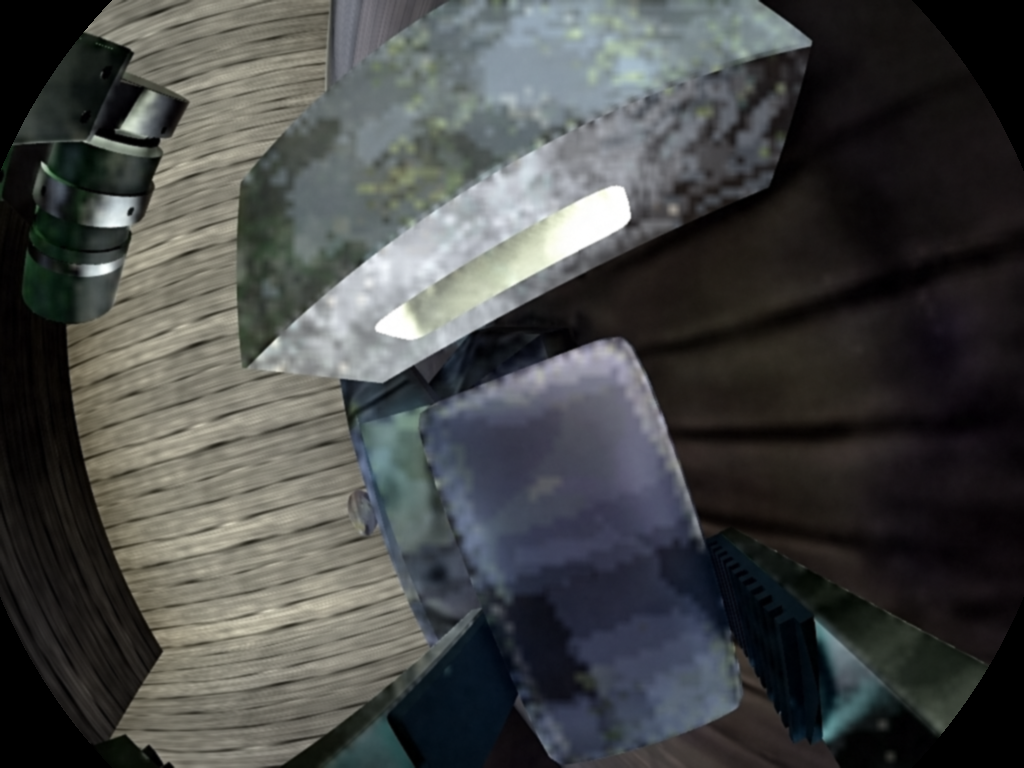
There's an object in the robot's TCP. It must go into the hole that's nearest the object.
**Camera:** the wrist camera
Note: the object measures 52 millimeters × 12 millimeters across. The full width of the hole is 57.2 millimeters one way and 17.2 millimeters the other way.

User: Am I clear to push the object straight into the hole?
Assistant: Not yet. Twist the object 15° counterclockwise, as seen from its back end. Move the object 4.1 mm right and 17.3 mm closer to the camera. Then slide it straight in.

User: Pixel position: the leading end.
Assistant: [520, 375]

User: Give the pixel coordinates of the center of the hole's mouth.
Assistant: [499, 271]

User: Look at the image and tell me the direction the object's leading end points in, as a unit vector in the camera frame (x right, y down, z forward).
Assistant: [-0.33, -0.92, 0.22]

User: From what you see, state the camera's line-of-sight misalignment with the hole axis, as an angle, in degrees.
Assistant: 61°

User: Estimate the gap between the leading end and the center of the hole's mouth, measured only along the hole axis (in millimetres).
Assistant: 17.3 mm

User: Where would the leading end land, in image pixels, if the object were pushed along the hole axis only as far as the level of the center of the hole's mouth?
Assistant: [494, 310]

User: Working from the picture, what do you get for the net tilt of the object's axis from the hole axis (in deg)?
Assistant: 1°
